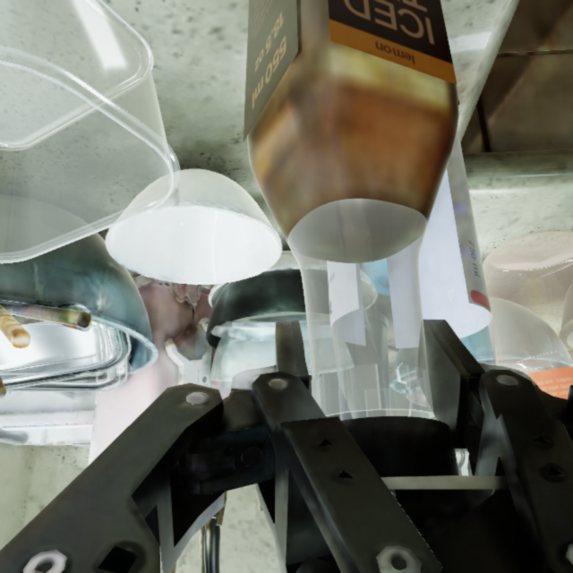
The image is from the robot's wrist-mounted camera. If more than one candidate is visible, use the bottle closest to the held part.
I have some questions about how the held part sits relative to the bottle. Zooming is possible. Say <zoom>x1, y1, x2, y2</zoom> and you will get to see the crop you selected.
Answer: <zoom>270, 300, 500, 530</zoom>
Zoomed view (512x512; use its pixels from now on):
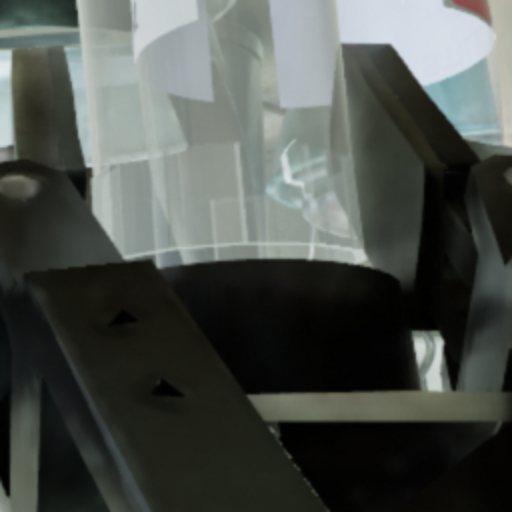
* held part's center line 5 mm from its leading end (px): (235, 343)

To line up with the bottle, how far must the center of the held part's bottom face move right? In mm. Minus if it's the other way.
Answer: 0.3

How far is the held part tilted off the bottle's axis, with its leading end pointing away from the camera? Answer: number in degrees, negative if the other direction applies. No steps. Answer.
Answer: 6
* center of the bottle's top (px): (230, 264)

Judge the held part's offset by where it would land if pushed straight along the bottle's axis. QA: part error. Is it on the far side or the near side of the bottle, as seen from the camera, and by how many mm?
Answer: Near side, 10.8 mm

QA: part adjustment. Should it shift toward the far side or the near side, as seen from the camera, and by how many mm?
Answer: Far side, 10.8 mm
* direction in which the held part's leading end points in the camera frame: [-0.03, -0.88, 0.47]
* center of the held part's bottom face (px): (230, 301)
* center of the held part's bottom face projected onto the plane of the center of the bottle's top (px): (226, 252)
